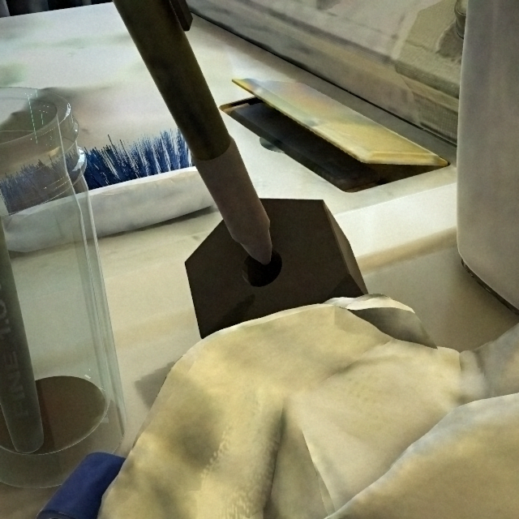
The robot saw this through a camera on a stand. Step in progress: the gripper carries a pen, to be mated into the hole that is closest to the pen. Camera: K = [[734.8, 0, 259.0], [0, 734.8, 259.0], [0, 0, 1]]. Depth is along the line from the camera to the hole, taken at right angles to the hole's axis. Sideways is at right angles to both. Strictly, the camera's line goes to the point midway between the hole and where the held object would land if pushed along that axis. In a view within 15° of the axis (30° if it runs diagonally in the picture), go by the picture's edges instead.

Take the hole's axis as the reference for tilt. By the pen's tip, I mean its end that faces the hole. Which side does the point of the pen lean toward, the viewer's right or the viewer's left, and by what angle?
The viewer's left, 9.6°
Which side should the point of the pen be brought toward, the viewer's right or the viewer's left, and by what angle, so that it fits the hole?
The viewer's right, 9.6°
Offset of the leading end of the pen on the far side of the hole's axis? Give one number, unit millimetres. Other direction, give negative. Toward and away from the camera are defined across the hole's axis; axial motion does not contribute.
-4
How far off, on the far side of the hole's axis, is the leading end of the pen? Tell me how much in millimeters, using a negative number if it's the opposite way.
-4
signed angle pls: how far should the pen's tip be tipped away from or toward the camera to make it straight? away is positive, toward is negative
+2.6°
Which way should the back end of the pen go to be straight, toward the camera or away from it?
Toward the camera, by 2.6°.
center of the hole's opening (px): x=261, y=267
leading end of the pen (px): x=266, y=261
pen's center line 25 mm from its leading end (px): x=240, y=206
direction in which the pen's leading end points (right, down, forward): [0.28, 0.57, 0.77]
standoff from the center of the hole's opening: 6 mm
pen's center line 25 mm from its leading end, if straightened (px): x=229, y=218
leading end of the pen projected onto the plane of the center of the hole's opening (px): x=273, y=269
